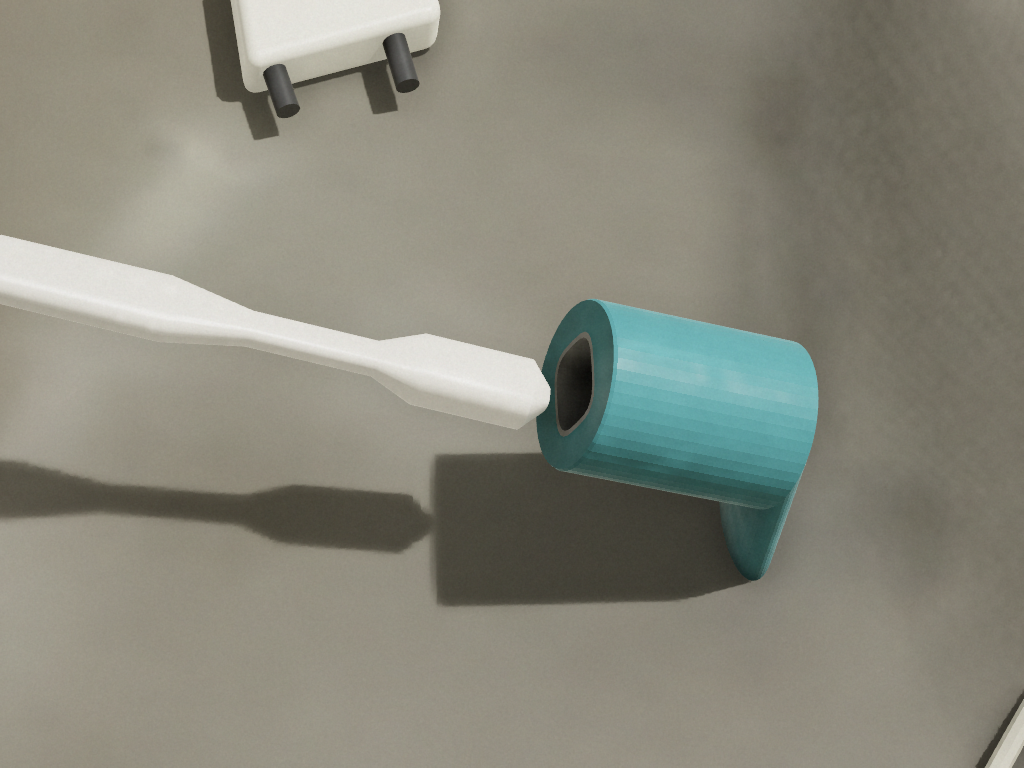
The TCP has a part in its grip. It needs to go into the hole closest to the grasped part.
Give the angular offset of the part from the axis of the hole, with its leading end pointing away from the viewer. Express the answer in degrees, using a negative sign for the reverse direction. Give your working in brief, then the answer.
Leading end at (546, 399)
50 mm back along its center line: (276, 335)
If it were straight, that would be at (286, 347)
The difference has a component of 16.3 px away from the viewer
At about 1.98 px/mm, that's 16.3 / 1.98 = 8.2 mm
Its tail end leans asin(8.2 / 50) = 9° that way, so its leading end points toward the viewer
Final answer: -9
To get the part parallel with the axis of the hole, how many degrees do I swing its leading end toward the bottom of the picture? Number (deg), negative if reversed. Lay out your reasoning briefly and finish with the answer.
Leading end at (546, 399)
50 mm back along its center line: (276, 335)
If it were straight, that would be at (286, 347)
The difference has a component of 10.1 px toward the top of the picture
At about 5.77 px/mm, that's 10.1 / 5.77 = 1.8 mm
Its tail end leans asin(1.8 / 50) = 2° that way, so its leading end points toward the bottom of the picture
Final answer: -2
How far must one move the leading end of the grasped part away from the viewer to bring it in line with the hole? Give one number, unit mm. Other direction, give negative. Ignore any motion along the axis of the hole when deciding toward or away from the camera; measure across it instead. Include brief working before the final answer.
Leading end at (546, 399), hole at (574, 384)
Gap along the axis ≈ 2.0 mm
Pushed straight in, it lands at (556, 401)
Its miss has a component of 14.1 px away from the viewer
Scale that way ≈ 2.33 px/mm
Offset = 14.1 / 2.33 = 6.1 mm
Final answer: -6.1
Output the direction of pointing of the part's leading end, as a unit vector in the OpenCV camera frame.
[0.94, 0.23, 0.24]
